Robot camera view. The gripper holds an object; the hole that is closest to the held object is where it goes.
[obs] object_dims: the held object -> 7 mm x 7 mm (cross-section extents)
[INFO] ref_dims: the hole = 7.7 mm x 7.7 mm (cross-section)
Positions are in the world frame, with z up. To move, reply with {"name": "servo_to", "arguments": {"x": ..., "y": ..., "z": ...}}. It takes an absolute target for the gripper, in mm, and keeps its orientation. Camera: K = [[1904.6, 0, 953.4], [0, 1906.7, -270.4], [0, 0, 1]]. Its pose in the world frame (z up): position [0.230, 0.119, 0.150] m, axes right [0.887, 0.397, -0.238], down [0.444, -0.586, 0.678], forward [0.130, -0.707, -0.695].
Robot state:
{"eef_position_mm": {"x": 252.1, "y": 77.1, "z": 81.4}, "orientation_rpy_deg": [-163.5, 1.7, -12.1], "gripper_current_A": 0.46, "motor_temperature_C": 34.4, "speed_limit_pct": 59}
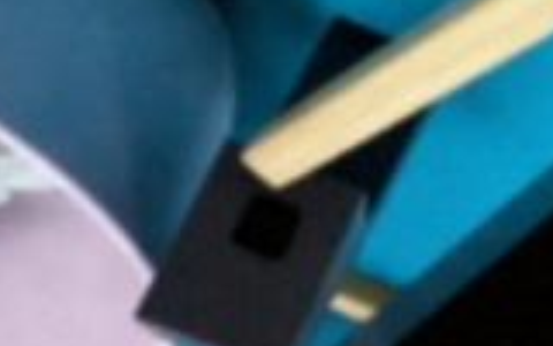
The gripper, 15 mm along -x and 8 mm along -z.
{"name": "servo_to", "arguments": {"x": 237.1, "y": 77.1, "z": 73.4}}

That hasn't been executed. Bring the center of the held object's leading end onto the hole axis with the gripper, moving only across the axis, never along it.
{"name": "servo_to", "arguments": {"x": 255.1, "y": 74.7, "z": 89.2}}
